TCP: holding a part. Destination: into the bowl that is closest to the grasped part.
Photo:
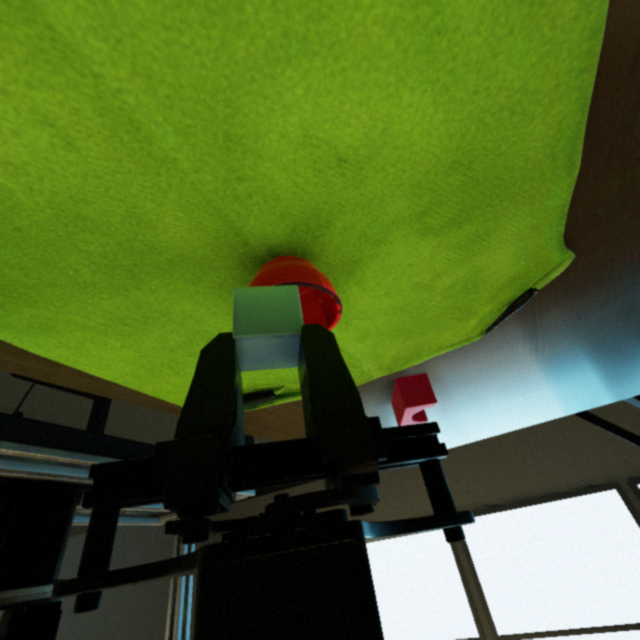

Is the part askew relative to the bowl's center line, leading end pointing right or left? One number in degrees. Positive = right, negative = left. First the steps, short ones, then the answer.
Leading end at (266, 305)
20 mm back along its center line: (269, 346)
If it were straight, that would be at (269, 346)
The difference has a component of 0.0 px left
At about 2.74 px/mm, that's 0.0 / 2.74 = 0.0 mm
Its back end leans asin(0.0 / 20) = 0° that way
Answer: 0

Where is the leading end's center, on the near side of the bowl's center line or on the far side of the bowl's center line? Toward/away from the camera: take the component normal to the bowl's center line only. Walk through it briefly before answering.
Leading end at (266, 305), bowl at (292, 317)
Gap along the axis ≈ 5.8 mm
Pushed straight in, it lands at (266, 294)
Its miss has a component of 25.7 px to the near side
Scale that way ≈ 1.43 px/mm
Offset = 25.7 / 1.43 = 18.0 mm
Answer: Near side

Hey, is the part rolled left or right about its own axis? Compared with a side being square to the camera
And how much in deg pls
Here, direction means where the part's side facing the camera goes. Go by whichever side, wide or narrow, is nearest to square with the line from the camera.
Right, 1 degree

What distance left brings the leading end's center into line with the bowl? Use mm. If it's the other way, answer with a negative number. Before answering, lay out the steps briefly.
Leading end at (266, 305), bowl at (292, 317)
Gap along the axis ≈ 5.8 mm
Pushed straight in, it lands at (266, 294)
Its miss has a component of 23.8 px left
Scale that way ≈ 2.29 px/mm
Offset = 23.8 / 2.29 = 10.4 mm
Answer: -10.4

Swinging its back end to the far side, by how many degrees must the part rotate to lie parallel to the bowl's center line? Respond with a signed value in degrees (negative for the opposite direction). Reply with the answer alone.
2
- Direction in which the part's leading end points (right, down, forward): [-0.15, -0.78, 0.60]
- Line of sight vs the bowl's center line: 53 degrees
